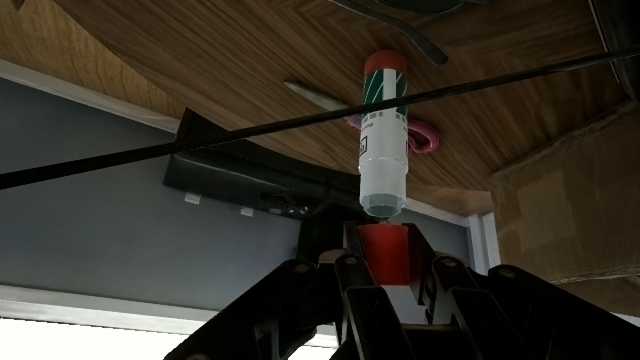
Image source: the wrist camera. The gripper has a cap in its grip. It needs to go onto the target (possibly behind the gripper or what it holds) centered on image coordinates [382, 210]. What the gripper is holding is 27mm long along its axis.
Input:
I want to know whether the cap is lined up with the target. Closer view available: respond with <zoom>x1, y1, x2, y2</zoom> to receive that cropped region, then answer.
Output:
<zoom>310, 140, 450, 280</zoom>
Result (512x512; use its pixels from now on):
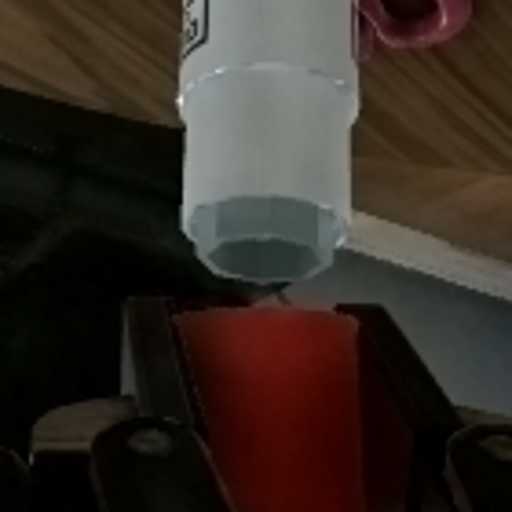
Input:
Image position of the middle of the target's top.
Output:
(263, 259)
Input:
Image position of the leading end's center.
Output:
(257, 324)
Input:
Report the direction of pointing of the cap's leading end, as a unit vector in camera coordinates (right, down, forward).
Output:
[0.02, -0.95, 0.31]
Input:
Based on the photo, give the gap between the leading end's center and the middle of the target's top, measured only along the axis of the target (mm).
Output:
10.4 mm
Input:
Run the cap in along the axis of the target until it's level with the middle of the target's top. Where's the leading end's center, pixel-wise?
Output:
(259, 252)
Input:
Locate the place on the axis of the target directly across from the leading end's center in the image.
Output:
(262, 330)
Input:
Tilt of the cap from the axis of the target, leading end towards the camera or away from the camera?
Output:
towards
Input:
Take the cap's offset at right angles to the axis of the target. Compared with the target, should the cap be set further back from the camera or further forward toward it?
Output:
Further back
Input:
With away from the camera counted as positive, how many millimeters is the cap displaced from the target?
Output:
-2.4 mm
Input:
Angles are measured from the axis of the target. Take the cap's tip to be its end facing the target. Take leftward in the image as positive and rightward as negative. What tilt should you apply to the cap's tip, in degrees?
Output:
-3°
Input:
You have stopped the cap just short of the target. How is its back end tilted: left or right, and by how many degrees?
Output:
Right, 3°
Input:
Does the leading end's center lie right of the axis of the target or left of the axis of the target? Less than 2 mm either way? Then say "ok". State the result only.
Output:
ok
